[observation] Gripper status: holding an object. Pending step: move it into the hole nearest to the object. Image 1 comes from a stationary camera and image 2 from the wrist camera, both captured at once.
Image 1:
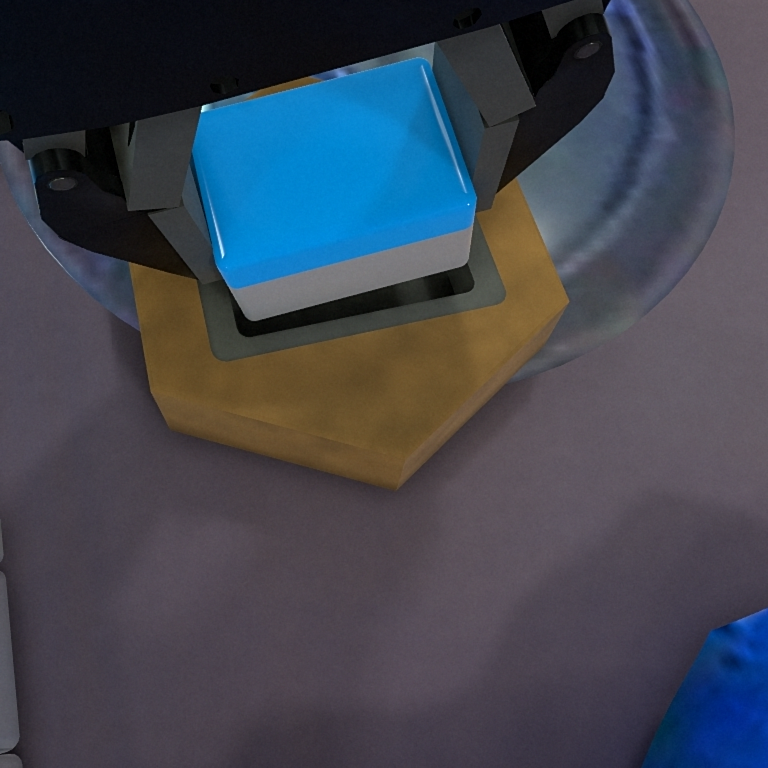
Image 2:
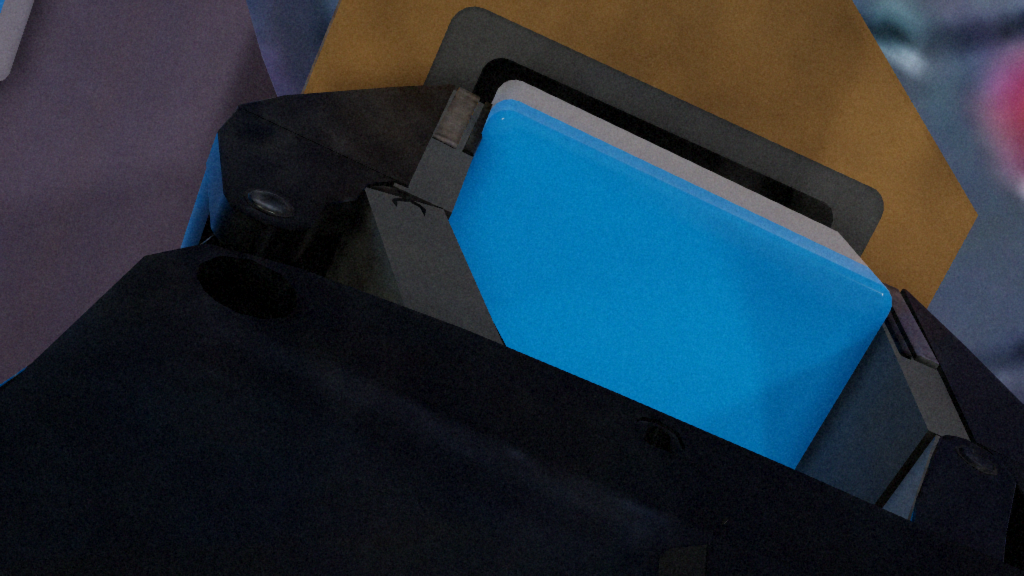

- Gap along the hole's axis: 5.6 mm
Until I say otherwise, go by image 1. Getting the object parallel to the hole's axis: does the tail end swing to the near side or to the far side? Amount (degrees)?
Far side, 7°
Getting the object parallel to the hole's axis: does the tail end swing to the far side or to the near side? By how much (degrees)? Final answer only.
Far side, 7°
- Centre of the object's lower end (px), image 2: (618, 273)
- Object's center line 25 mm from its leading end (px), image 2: (628, 334)
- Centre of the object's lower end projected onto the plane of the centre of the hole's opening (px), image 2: (610, 262)
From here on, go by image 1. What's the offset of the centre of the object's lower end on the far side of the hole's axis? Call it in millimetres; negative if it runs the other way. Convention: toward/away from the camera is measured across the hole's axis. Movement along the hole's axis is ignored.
0.3
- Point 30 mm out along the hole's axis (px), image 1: (342, 152)
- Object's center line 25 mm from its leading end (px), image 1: (327, 161)
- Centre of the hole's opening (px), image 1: (339, 240)
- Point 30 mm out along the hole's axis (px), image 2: (661, 331)
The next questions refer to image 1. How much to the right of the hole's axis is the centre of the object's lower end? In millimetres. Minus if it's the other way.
-0.1
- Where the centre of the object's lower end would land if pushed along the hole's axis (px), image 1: (339, 239)
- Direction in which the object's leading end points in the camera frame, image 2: [0.04, -0.30, 0.95]
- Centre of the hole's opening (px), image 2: (609, 264)
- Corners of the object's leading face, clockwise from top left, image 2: (505, 71), (849, 235), (721, 456), (395, 309)
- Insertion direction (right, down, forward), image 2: [-0.13, -0.28, 0.95]
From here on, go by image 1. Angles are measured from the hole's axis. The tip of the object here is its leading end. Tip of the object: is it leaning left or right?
Right.
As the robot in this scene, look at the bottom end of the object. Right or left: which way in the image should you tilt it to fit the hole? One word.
left
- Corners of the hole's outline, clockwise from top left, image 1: (206, 192), (426, 155), (477, 290), (239, 339)
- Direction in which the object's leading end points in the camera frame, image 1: [0.04, 0.30, 0.95]
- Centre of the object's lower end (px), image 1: (340, 225)
